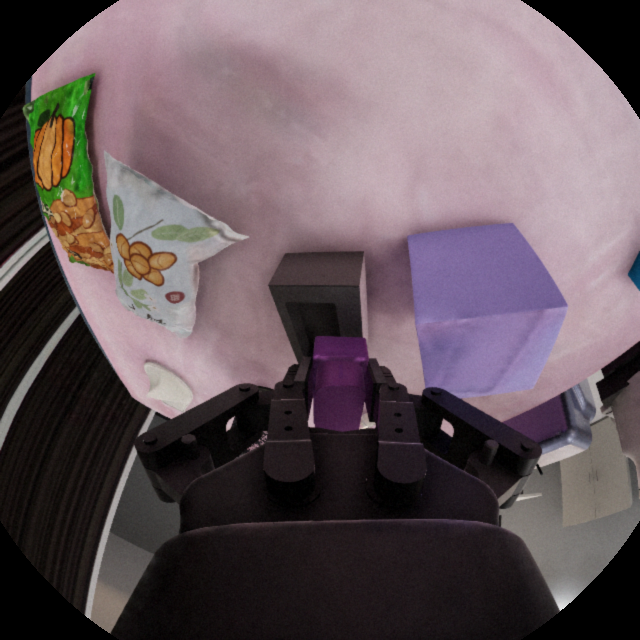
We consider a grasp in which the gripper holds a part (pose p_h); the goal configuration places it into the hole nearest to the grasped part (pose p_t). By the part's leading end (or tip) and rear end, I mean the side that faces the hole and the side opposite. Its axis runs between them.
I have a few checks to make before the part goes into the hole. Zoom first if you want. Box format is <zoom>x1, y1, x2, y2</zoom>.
<zoom>230, 280, 420, 470</zoom>
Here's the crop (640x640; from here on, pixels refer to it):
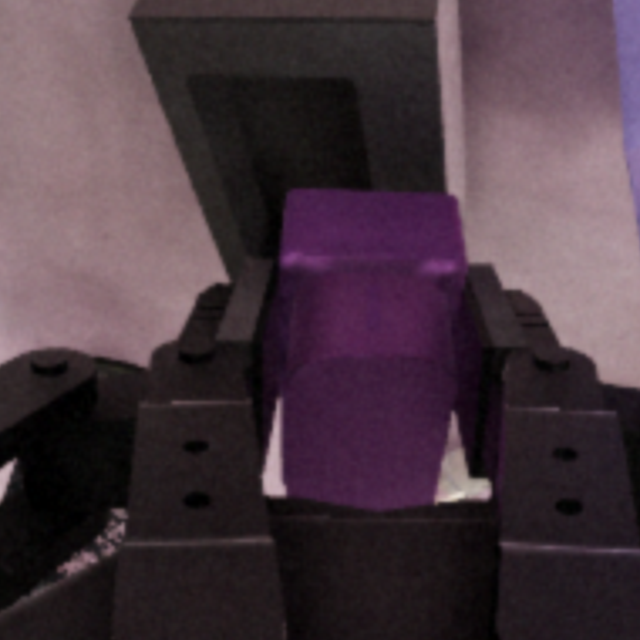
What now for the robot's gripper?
Tilt the part's rear end 6° to the left and 18° away from the viewer, pivoting on its leading end. Twist it 8° anticlockwise, as seen from its rear end. Move the part 18.4 mm to the left and 9.0 mm toward the viewer. Then push it straight in.
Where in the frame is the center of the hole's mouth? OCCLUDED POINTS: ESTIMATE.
[296, 192]
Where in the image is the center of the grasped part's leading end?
[363, 322]
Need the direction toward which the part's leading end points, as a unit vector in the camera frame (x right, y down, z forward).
[0.05, -0.52, 0.85]
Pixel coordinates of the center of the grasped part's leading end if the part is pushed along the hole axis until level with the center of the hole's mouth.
[379, 237]
